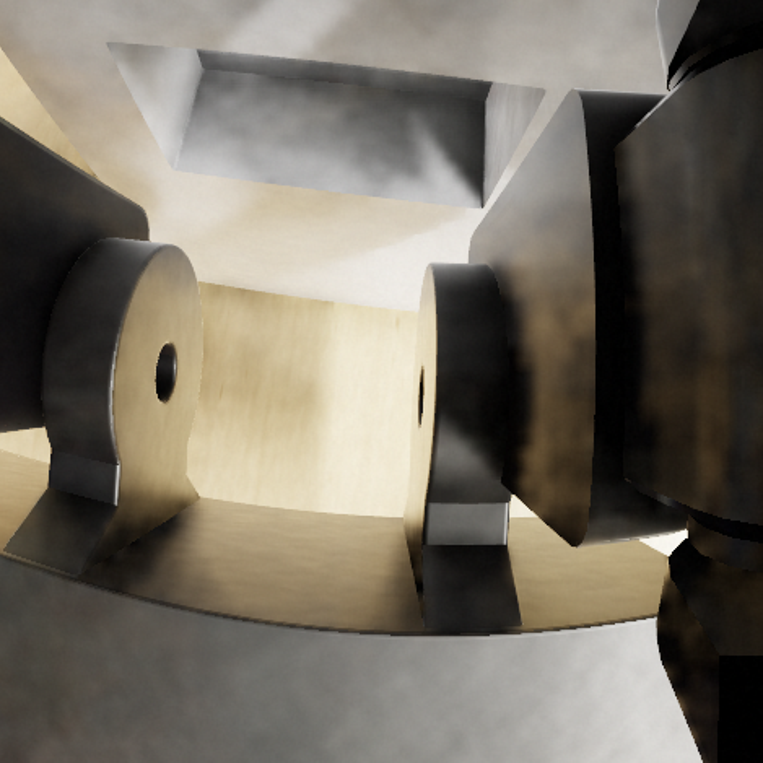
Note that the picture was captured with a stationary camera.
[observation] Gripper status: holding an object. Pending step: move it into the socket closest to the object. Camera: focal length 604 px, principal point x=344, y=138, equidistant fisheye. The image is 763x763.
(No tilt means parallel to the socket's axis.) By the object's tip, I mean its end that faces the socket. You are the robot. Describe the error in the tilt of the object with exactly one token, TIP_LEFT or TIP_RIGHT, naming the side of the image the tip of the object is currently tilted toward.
TIP_LEFT

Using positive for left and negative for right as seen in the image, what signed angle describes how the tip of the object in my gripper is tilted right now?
4°

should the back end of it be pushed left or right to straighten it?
left

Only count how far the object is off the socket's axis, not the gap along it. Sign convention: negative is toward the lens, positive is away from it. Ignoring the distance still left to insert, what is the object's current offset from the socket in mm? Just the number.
2.3

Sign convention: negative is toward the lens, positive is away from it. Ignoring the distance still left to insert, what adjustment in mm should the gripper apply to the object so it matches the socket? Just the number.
-2.3

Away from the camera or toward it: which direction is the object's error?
Away from the camera.

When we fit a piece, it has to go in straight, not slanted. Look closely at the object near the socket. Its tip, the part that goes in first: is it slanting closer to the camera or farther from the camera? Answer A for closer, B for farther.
A

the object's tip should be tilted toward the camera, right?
no

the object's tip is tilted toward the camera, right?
yes
